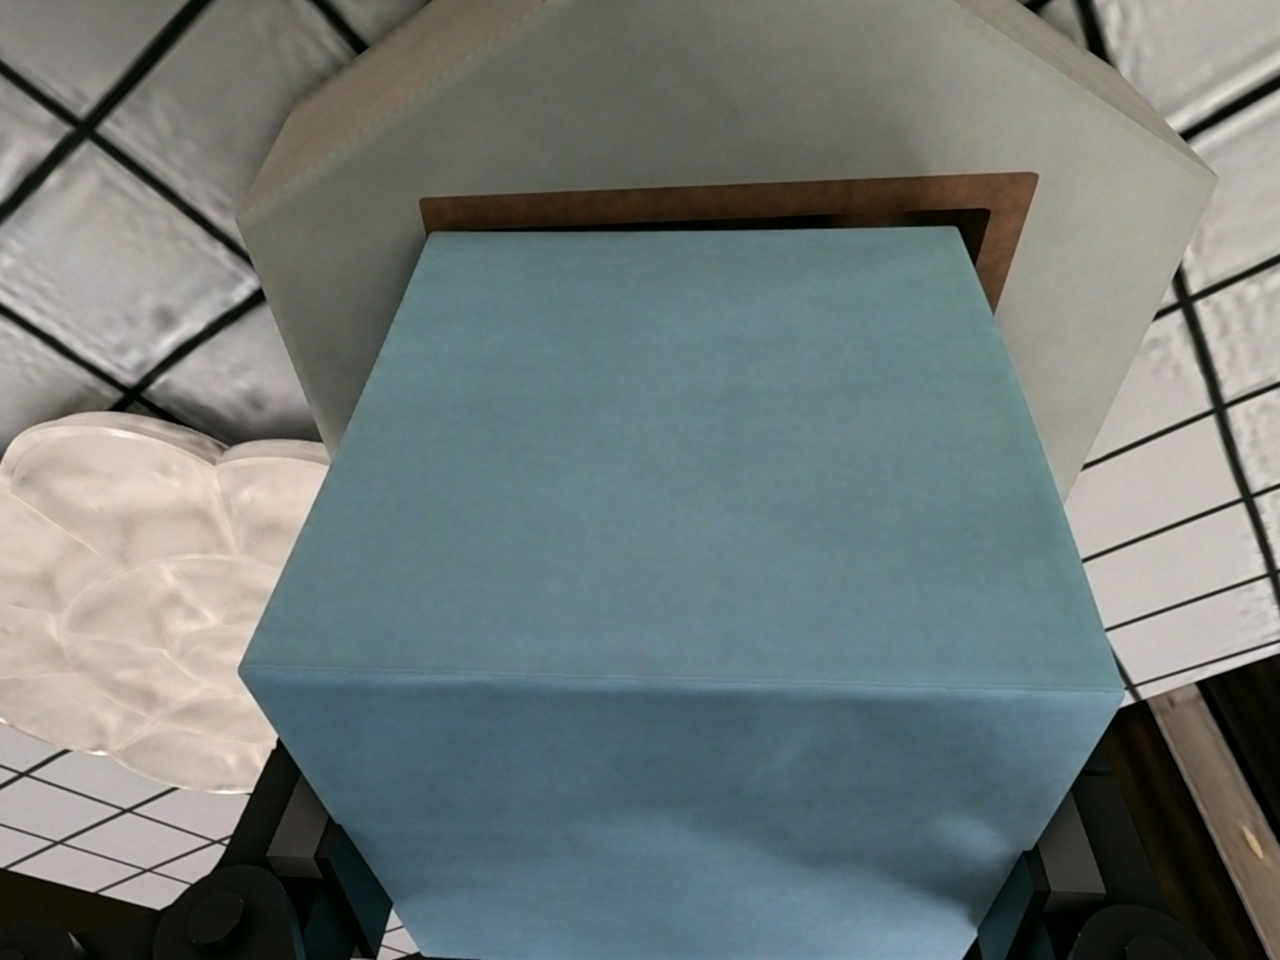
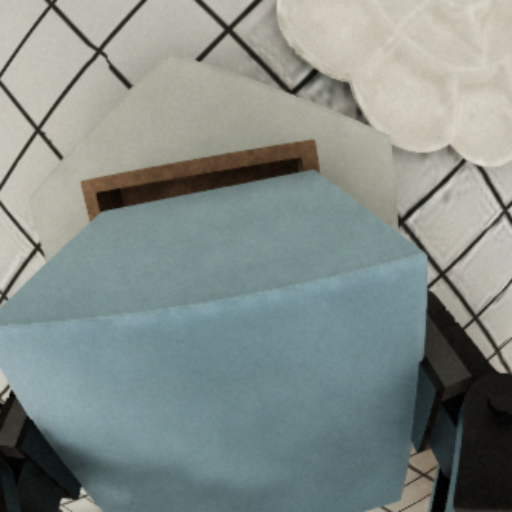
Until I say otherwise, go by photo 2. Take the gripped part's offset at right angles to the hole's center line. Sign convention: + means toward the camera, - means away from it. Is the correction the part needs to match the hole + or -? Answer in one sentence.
The correction is +.
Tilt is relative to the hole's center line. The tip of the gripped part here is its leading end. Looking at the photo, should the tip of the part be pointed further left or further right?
It should be pointed further right.
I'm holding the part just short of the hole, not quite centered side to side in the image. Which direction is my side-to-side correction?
Leftward.
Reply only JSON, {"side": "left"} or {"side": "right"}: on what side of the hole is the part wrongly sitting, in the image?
{"side": "right"}
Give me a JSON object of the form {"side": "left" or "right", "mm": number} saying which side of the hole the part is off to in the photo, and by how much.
{"side": "right", "mm": 6.1}
